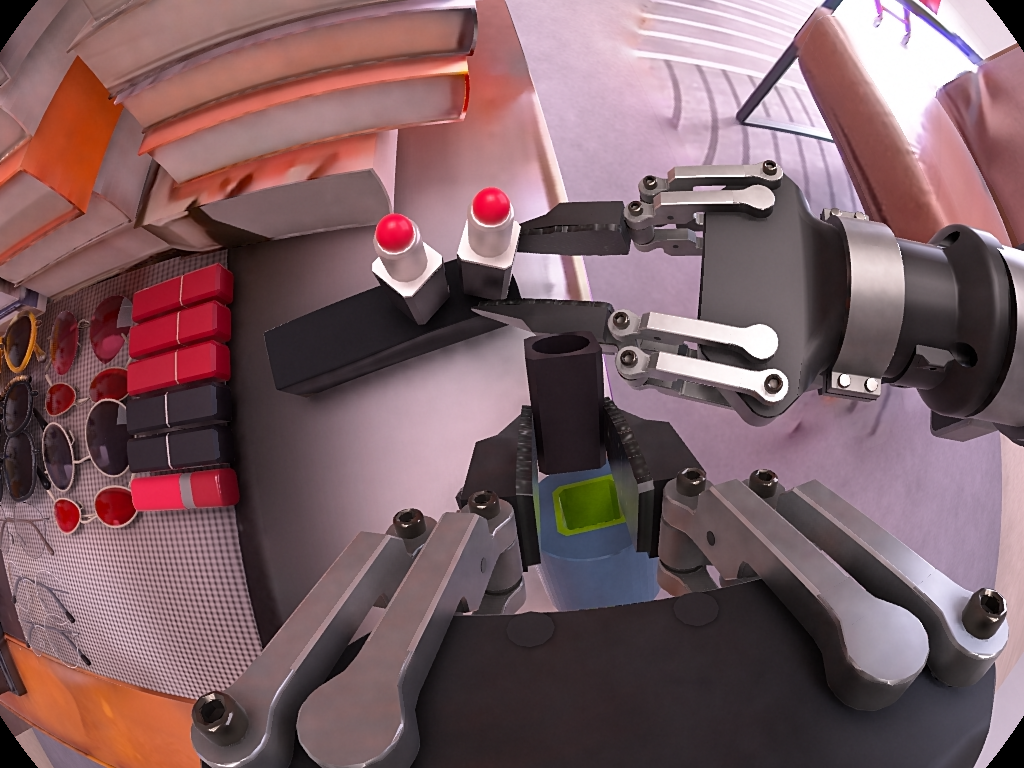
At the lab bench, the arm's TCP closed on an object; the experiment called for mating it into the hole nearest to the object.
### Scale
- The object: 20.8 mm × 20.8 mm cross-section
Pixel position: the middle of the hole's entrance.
(590, 503)

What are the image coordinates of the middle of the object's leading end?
(570, 458)

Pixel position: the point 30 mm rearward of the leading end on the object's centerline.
(563, 372)

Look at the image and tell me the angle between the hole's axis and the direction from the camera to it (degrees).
46 degrees

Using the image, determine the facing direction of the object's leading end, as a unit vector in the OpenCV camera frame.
[0.13, 0.91, 0.39]

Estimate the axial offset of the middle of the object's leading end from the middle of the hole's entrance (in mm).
25.8 mm

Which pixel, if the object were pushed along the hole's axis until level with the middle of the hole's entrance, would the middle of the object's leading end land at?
(582, 513)

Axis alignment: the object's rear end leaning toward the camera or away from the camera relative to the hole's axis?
Away

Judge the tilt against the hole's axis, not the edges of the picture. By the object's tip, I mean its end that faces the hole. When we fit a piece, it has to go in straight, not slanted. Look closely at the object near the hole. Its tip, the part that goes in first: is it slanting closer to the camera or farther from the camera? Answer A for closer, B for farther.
A

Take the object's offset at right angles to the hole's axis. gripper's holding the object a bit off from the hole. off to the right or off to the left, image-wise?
to the left

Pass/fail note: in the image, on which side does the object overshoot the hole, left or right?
Left

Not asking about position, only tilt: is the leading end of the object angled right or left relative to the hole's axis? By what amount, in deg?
Left, 8 degrees

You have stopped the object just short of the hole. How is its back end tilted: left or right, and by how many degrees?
Right, 8°

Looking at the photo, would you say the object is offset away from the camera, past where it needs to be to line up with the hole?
No

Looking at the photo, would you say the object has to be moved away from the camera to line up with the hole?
Yes

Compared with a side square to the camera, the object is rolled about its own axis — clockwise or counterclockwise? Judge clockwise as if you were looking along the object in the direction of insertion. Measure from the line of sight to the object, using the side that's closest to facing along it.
Counterclockwise

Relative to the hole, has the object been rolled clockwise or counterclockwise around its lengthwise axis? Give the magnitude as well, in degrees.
Clockwise, 1 degree
